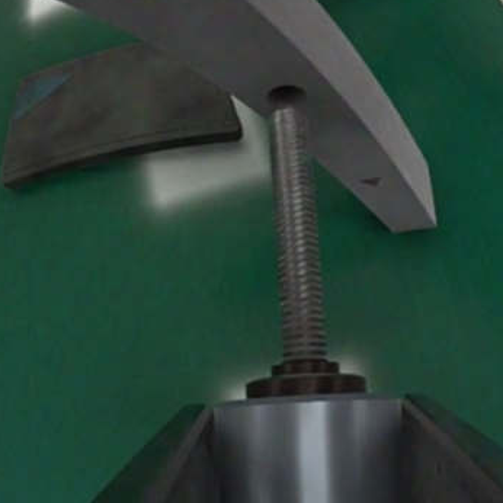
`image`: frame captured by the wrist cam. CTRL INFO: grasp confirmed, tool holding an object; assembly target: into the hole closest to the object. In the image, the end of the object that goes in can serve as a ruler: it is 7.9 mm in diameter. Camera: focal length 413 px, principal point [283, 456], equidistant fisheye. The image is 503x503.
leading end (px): [287, 120]
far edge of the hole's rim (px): [287, 107]
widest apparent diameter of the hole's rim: 40 px
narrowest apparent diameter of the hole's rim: 22 px
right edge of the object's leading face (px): [307, 119]
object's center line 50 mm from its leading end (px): [304, 351]
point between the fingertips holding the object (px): [308, 462]
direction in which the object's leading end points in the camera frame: [-0.06, -0.99, -0.12]
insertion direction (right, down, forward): [-0.05, -0.98, -0.18]
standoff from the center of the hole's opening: 10 mm
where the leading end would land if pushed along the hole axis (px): [285, 88]
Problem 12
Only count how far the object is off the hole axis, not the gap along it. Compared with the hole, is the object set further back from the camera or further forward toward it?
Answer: Further forward
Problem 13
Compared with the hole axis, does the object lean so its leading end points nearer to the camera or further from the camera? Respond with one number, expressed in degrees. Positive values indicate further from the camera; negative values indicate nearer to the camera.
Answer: +3
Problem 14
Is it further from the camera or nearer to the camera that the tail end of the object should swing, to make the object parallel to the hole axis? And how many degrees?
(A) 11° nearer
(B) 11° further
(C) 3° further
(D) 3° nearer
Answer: C
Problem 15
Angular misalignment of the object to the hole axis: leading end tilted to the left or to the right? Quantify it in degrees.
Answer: left, 1°
